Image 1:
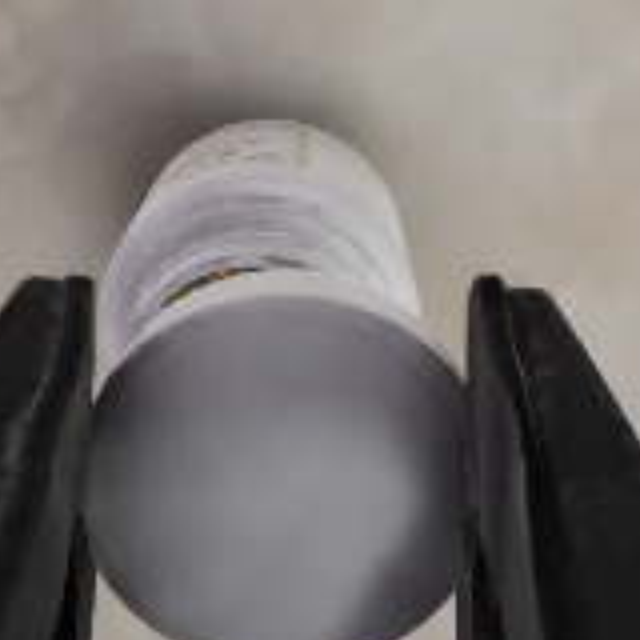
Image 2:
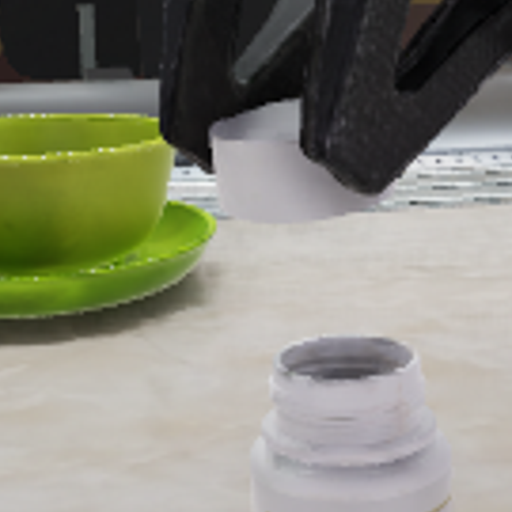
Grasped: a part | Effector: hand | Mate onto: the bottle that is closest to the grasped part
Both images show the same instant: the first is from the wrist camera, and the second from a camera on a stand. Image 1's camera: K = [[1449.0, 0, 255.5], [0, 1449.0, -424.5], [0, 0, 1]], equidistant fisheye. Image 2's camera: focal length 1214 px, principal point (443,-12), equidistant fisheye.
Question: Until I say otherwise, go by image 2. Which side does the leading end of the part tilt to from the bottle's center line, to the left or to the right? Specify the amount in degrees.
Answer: Right, 5°
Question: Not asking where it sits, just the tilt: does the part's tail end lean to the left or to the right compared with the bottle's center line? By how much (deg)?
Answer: Left, 5°
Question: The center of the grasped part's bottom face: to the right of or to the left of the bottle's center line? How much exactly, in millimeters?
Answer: Left, 5 mm
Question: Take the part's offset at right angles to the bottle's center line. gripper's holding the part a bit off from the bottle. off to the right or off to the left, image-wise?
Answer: to the left
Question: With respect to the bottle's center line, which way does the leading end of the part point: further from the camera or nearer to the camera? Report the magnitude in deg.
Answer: Further, 5°
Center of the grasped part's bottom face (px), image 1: (285,447)
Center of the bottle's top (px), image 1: (251,375)
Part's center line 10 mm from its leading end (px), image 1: (283,481)
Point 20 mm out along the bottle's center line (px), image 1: (240,450)
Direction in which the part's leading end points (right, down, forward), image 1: [0.03, 0.34, 0.94]
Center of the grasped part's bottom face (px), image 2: (308,194)
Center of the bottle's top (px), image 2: (346,356)
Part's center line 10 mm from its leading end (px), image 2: (301,134)
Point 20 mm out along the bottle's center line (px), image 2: (341,238)
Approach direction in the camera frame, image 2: [0.02, 1.00, 0.03]
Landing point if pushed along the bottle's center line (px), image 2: (315,357)
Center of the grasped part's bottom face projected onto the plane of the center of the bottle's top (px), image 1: (291,344)
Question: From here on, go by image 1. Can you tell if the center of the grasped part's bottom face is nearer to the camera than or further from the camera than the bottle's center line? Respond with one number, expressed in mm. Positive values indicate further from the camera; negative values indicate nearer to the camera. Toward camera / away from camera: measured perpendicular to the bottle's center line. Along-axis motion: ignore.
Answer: -4
